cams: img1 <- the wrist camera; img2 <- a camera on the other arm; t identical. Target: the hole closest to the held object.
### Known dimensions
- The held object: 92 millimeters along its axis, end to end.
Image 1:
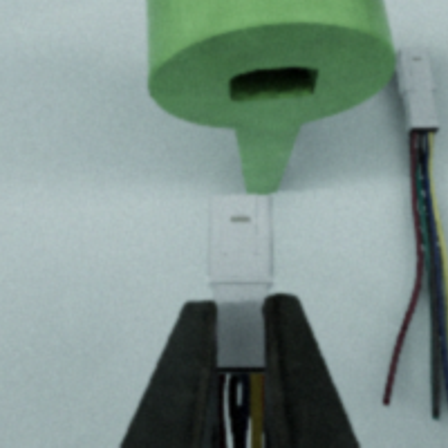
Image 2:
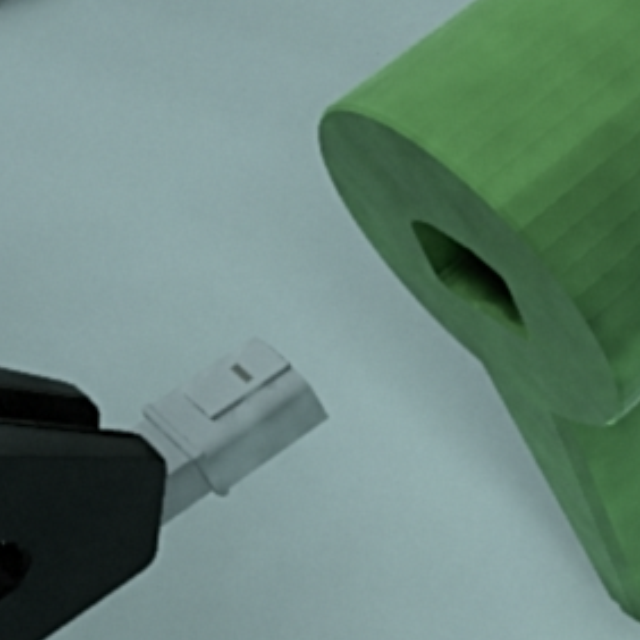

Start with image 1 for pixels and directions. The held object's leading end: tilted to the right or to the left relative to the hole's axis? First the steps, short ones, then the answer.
Leading end at x=240, y=199
30 mm back along its center line: x=233, y=395
If it were straight, that would be at x=257, y=395
The difference has a component of 24.6 px to the left
At about 6.58 px/mm, that's 24.6 / 6.58 = 3.7 mm
Its rear end leans asin(3.7 / 30) = 7° that way, so its leading end points to the right
Answer: Right
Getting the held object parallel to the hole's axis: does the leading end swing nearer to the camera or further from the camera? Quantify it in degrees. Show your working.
If it were straight, the held object would be seen about 75° from end-on
It's seen about 75° from end-on
Its rear end leans 75 - 75 = 0°
Answer: 0°
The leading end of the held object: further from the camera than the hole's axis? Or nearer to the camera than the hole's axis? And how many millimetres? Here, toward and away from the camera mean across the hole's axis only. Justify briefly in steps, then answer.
Image 1: leading end at x=240, y=199, hole at x=273, y=84
Image 2: leading end at x=292, y=373, hole at x=468, y=276
Let g be the gap along the axis, d the offset away from image 1's camera, and s the offset to the right in image 1
s ≈ -7.9 mm
In image 1 it looks 19.2 mm out along the axis: 0.91 g + 0.41 d + 0.02 s = 19.2
In image 2 it looks -3.9 mm across the axis (down is positive): 0.71 d + 0.71 s = -3.9
Solving: g = 20.2 mm, d = 2.4 mm
Answer: 2.4 mm further
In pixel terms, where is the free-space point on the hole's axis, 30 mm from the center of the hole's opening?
x=293, y=250
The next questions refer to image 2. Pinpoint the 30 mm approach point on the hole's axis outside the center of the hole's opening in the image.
x=256, y=451
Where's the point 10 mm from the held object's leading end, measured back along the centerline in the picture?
x=212, y=426
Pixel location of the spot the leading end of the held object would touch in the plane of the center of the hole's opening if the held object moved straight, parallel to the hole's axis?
x=430, y=262
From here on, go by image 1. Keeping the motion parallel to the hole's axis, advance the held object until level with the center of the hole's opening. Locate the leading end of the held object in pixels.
x=231, y=94
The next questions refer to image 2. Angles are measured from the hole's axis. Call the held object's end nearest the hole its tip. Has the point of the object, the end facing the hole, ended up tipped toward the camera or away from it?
Toward the camera
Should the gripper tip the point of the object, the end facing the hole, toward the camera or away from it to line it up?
Away from it
